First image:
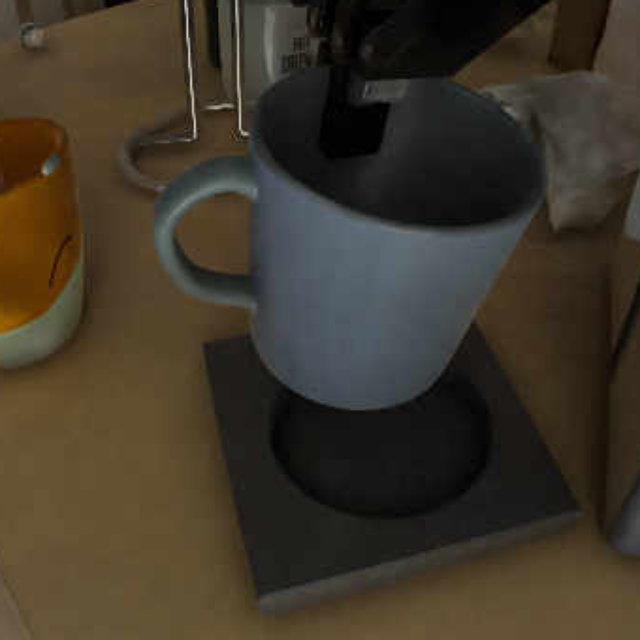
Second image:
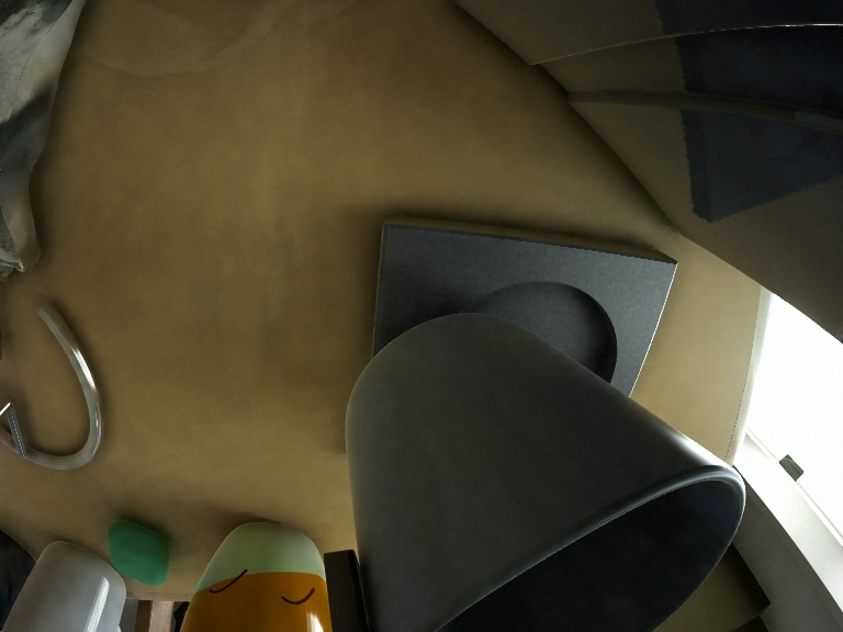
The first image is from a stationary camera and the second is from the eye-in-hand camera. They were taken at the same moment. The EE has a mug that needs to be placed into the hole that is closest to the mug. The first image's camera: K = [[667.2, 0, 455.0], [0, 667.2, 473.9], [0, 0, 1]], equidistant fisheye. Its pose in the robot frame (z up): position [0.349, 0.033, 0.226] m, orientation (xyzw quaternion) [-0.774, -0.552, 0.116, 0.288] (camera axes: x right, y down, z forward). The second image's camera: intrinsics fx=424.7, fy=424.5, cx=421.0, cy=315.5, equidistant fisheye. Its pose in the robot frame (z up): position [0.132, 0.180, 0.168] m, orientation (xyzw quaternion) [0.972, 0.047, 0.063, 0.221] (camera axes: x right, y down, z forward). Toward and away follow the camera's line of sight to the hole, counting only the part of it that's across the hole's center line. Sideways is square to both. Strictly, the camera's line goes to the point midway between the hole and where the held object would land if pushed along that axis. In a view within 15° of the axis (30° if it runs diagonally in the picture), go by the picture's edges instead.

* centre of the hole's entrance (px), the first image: [381, 421]
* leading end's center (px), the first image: [351, 326]
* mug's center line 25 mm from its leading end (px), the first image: [363, 280]
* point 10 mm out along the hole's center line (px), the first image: [383, 403]
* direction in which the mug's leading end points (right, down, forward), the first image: [-0.28, 0.47, 0.84]
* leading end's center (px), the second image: [456, 415]
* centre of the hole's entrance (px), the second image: [525, 378]
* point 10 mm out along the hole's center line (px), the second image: [532, 392]
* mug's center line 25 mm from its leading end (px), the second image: [482, 458]
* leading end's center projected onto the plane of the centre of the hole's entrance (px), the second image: [447, 382]
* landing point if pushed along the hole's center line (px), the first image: [350, 363]
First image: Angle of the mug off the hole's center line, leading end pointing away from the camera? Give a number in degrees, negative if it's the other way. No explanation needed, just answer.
6
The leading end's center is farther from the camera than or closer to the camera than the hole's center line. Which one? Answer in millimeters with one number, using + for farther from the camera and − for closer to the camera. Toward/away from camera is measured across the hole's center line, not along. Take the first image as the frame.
29.6
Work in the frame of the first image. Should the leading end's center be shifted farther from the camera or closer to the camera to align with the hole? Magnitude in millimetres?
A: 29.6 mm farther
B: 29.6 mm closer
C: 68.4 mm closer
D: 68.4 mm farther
B
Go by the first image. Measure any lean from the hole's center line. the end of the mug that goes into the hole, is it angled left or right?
left
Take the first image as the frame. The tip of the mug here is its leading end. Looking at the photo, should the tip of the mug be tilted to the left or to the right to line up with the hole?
To the right.
